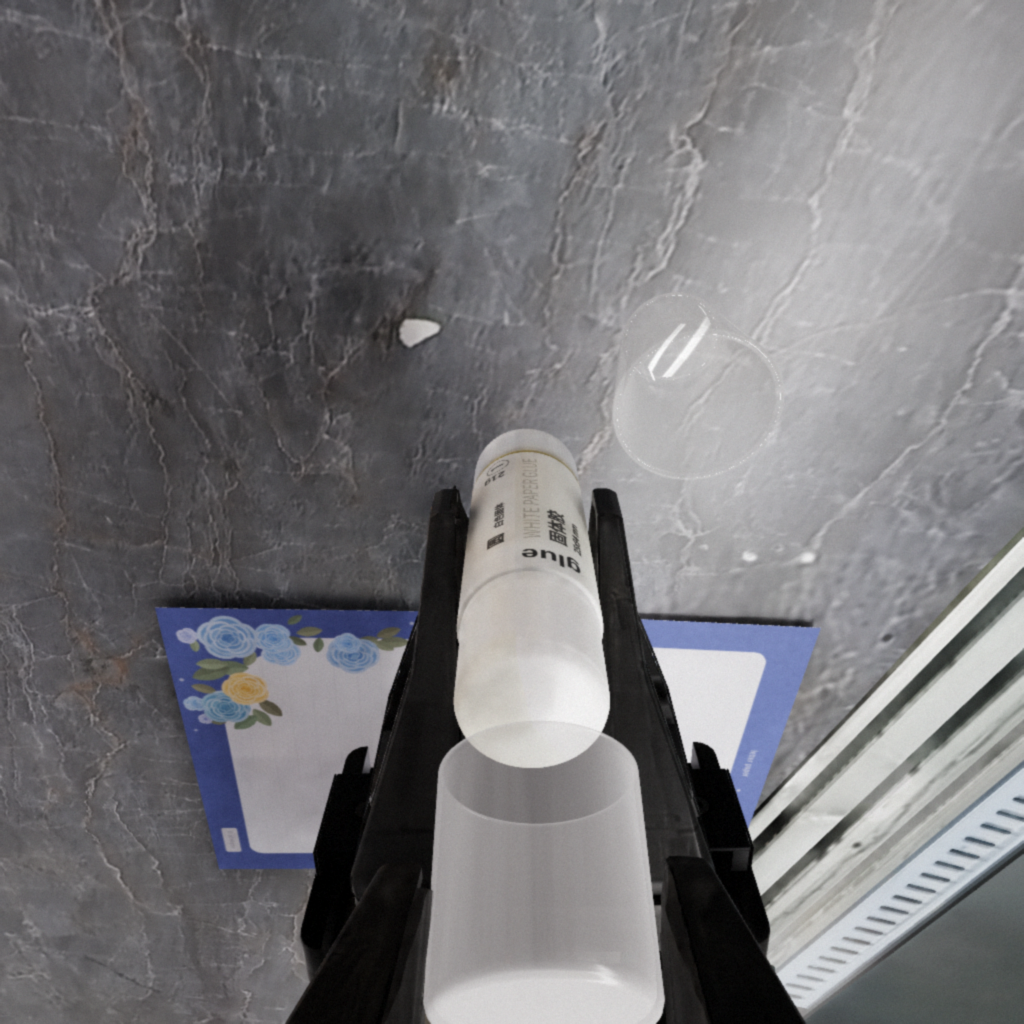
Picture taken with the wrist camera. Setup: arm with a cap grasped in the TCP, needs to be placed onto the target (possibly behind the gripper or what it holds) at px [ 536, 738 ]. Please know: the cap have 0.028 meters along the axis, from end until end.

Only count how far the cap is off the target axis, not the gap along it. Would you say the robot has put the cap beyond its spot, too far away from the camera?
No
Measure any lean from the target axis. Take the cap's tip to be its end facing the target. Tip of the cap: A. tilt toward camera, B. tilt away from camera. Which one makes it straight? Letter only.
B
